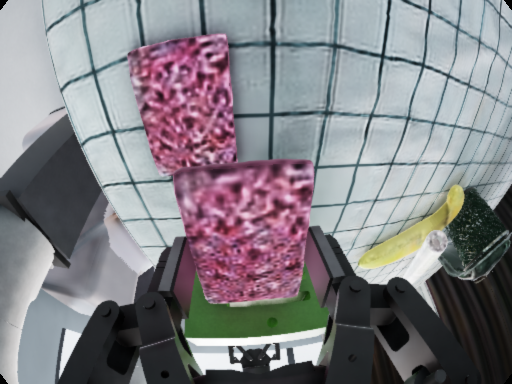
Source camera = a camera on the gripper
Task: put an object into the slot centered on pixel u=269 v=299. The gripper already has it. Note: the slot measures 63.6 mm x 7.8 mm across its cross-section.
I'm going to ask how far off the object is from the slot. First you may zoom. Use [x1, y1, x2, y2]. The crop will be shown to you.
[100, 80, 360, 340]
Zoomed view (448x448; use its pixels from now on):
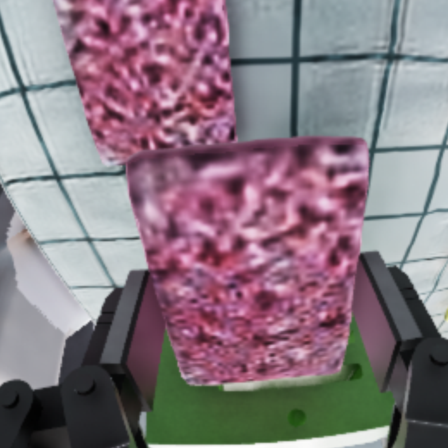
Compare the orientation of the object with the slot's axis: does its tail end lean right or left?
Left
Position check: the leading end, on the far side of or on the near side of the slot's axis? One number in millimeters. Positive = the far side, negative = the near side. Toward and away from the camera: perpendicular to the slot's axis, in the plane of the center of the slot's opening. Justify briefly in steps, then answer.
Leading end at (263, 378), slot at (291, 378)
Gap along the axis ≈ 16.5 mm
Pushed straight in, it lands at (262, 390)
Its miss has a component of 16.6 px to the near side
Scale that way ≈ 2.14 px/mm
Offset = 16.6 / 2.14 = 7.8 mm
Final answer: -7.8
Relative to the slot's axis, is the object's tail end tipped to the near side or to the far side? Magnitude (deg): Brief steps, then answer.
Leading end at (263, 378)
50 mm back along its center line: (256, 284)
If it were straight, that would be at (269, 320)
The difference has a component of 36.3 px to the far side
At about 3.01 px/mm, that's 36.3 / 3.01 = 12.1 mm
Its tail end leans asin(12.1 / 50) = 14° that way, so its leading end points to the near side
Final answer: Far side, 14°
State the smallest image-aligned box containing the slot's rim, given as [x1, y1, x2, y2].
[218, 364, 361, 391]
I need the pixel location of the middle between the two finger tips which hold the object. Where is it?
(256, 289)
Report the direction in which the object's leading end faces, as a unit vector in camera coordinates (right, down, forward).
[0.03, 0.89, 0.46]
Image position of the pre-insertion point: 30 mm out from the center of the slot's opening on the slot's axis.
(299, 353)
